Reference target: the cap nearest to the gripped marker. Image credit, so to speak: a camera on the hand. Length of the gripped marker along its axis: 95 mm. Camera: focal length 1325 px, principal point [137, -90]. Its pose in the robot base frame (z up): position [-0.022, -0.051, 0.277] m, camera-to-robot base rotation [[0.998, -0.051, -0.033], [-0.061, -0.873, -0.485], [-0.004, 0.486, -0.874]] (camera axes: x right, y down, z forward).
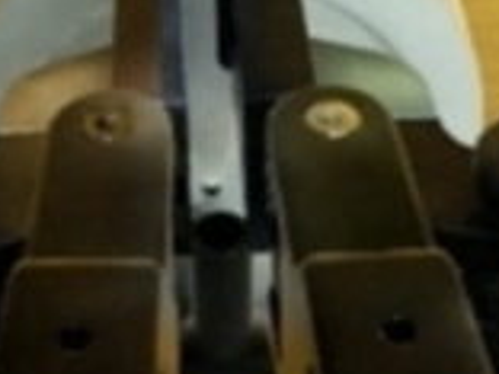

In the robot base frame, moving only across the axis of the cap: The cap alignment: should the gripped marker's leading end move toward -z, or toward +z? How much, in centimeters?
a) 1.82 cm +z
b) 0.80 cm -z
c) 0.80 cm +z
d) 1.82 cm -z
b
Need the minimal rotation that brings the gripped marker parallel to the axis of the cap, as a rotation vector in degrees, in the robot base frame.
[-9, 0, 0]
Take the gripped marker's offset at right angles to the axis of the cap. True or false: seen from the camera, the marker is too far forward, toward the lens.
True
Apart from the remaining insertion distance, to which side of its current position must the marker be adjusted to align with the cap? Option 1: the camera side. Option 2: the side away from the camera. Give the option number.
2
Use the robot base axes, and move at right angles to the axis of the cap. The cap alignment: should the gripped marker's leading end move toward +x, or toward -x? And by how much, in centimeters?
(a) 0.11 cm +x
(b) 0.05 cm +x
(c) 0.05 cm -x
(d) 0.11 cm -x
a
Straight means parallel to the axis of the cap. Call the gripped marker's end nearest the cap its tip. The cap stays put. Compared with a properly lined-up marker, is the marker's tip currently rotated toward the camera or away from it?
The tip is rotated 9° away from the camera.
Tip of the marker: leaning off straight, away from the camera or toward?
Away
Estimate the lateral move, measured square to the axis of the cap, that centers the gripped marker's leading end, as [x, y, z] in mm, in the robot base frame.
[1.1, -0.1, -8.0]
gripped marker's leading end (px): [211, 196]
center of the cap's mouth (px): [219, 231]
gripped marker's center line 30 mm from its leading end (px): [206, 38]
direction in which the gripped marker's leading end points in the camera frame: [0.05, 0.80, 0.60]
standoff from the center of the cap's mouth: 1.39 cm
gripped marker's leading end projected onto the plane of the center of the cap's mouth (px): [214, 270]
